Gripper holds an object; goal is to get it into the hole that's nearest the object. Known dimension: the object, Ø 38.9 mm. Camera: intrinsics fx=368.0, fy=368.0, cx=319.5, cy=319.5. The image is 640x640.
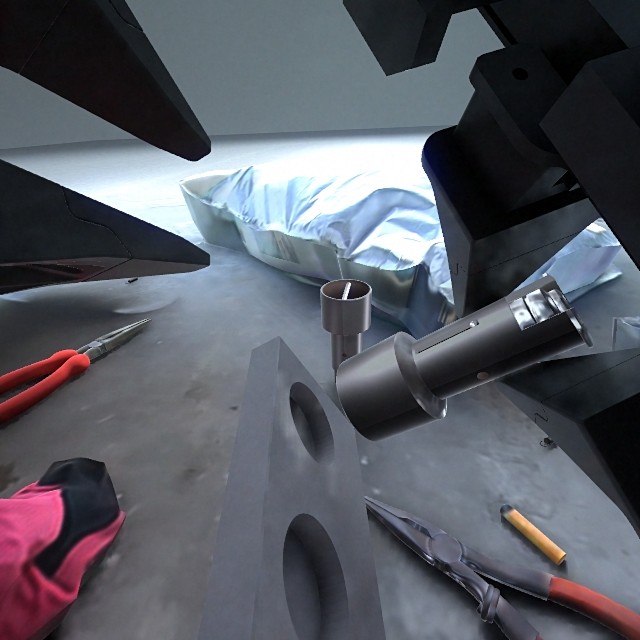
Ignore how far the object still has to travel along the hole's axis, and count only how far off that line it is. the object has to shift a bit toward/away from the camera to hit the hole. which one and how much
toward, 4.1 mm
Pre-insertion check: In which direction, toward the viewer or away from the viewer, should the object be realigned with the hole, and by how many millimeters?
Toward the viewer, 4.1 mm
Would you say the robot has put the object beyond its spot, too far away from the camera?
Yes
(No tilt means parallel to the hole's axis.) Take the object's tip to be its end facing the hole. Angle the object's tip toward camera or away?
toward
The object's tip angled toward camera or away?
away
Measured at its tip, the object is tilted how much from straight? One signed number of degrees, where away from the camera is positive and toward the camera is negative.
+16°
